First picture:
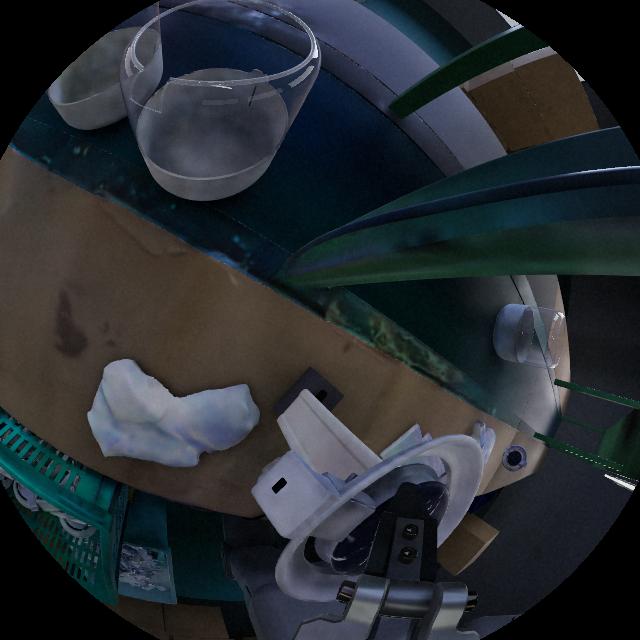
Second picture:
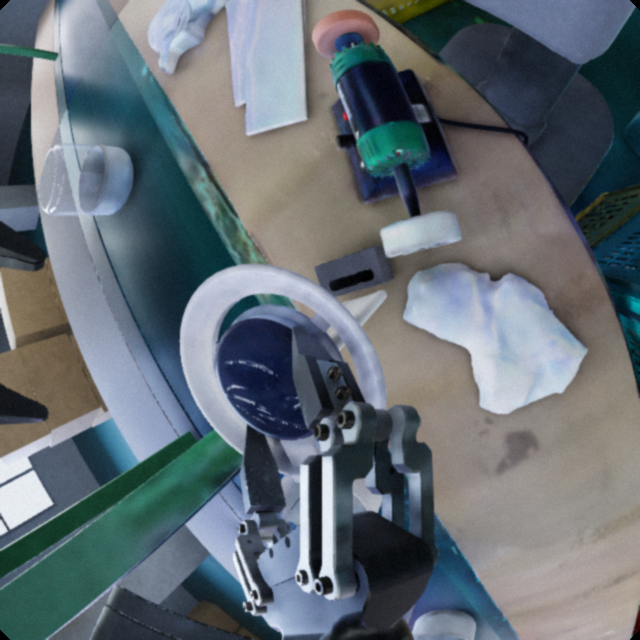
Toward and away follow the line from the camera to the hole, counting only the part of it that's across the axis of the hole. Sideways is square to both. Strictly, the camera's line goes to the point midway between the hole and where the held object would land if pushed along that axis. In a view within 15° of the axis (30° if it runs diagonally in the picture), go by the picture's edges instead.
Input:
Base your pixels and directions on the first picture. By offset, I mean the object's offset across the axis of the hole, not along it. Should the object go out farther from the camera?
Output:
Yes

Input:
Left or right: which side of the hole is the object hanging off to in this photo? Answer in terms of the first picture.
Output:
left

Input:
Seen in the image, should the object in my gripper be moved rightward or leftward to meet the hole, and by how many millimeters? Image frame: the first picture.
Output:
Rightward, 16.0 mm

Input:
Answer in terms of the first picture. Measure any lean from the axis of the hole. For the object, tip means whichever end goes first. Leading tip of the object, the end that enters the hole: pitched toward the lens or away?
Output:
Away
